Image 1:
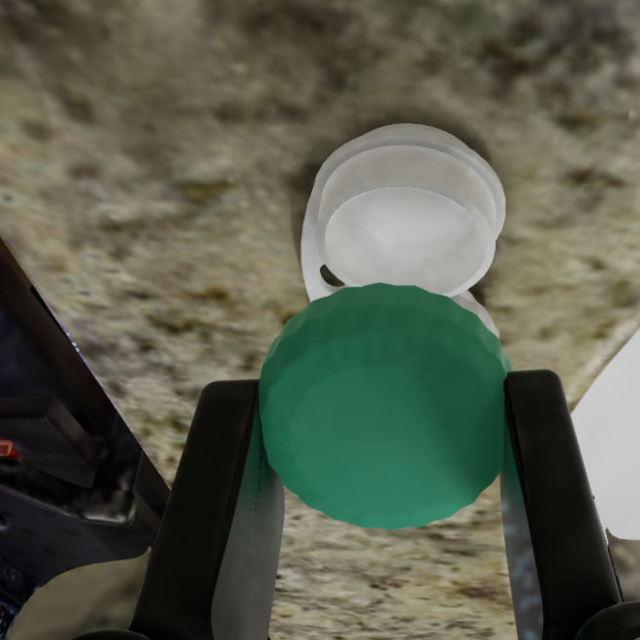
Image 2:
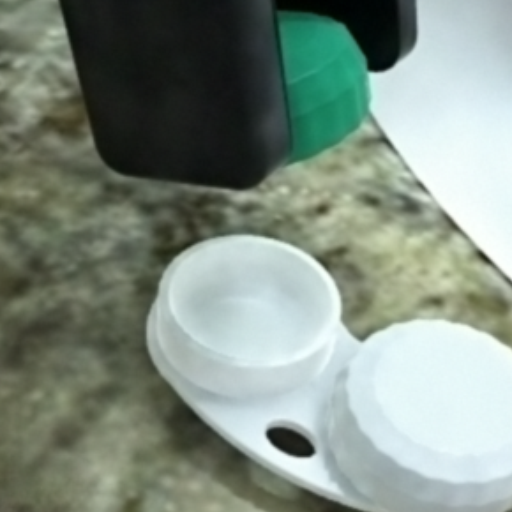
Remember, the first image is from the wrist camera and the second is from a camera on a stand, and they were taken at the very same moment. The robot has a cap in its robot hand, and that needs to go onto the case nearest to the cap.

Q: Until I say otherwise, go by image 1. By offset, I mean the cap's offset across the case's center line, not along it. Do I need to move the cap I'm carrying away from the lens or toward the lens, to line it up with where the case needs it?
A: I need to move it away from the lens.
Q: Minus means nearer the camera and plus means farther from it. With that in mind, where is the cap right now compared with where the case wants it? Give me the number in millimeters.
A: -4.1 mm
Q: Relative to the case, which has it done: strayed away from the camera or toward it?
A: toward
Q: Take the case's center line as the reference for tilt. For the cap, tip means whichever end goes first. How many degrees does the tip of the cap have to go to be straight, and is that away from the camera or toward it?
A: 22.2°, toward the camera
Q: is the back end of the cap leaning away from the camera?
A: no
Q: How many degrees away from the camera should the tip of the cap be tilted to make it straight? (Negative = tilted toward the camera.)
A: -22.2°
